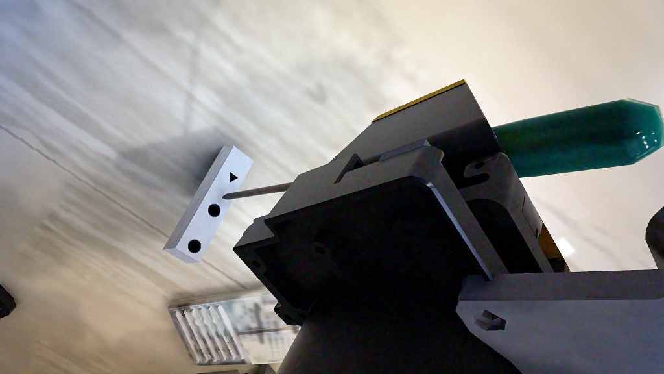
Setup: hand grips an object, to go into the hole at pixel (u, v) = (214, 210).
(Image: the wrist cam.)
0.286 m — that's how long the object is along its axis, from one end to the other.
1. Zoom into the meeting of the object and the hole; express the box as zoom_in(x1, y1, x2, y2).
zoom_in(170, 150, 270, 250)
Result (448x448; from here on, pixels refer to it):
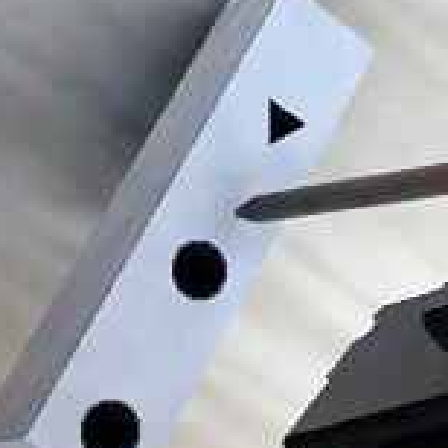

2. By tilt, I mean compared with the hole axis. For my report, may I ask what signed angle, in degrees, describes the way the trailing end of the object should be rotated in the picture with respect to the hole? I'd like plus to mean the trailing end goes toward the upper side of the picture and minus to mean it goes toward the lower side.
+3°

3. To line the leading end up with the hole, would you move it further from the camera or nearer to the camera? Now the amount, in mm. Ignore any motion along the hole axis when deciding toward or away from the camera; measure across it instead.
9.0 mm nearer

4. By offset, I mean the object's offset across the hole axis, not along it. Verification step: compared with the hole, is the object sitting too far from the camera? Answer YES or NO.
YES

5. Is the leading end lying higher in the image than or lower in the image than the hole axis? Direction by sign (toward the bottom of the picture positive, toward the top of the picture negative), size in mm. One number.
-8.0

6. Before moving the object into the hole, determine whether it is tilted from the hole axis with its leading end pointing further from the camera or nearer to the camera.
further

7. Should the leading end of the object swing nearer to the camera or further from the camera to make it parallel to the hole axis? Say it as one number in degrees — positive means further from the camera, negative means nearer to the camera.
-3

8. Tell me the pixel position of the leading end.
(237, 212)

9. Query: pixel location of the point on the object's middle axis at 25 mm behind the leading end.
(303, 201)

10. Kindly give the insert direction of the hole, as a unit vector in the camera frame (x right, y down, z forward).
[-0.66, 0.15, 0.74]

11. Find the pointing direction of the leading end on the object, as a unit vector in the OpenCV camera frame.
[-0.63, 0.09, 0.77]

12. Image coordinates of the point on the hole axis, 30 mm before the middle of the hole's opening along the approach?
(286, 249)

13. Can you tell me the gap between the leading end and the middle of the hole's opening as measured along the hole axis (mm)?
1.2

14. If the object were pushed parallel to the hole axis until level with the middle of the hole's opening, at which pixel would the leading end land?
(233, 213)
